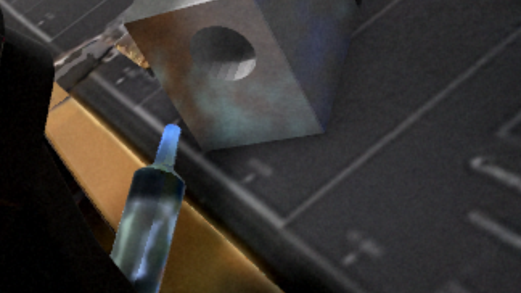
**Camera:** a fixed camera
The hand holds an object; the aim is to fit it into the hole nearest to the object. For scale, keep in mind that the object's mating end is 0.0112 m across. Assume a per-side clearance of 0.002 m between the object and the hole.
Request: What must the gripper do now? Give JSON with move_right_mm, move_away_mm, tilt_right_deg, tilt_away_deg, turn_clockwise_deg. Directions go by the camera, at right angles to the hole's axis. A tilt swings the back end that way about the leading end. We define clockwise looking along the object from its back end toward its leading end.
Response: {"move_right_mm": 3.2, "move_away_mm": -8.9, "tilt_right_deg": -8, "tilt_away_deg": -19, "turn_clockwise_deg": 0}
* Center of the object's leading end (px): (174, 127)
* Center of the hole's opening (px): (222, 53)
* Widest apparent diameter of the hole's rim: 69 px
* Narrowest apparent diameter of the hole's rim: 51 px
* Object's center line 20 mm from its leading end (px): (150, 214)
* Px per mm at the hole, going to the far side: 3.3
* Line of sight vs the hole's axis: 43°
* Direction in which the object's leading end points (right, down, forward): [0.26, -0.88, 0.41]
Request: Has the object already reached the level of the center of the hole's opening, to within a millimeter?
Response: No
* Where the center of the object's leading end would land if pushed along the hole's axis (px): (197, 74)
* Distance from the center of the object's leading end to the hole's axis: 9.4 mm
